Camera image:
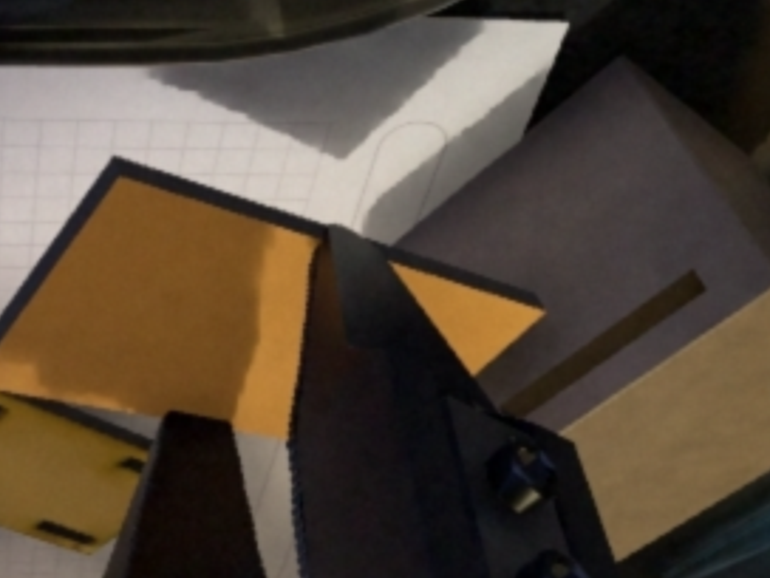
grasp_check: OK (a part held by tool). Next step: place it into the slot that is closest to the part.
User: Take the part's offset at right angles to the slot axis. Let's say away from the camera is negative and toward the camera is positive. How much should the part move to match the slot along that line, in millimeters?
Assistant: +6.9 mm

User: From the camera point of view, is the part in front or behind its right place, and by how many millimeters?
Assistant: Behind, 6.9 mm

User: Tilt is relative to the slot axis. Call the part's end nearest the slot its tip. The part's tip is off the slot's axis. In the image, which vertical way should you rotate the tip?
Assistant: Down

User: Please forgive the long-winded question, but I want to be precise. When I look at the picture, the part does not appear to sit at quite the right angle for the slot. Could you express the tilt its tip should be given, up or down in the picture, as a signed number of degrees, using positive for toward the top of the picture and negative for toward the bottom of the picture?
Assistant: -9°

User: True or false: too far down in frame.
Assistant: True

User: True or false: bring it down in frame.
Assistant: False

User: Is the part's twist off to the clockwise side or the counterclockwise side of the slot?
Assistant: counterclockwise

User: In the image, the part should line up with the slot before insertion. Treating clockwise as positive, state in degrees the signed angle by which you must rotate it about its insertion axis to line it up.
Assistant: +2°
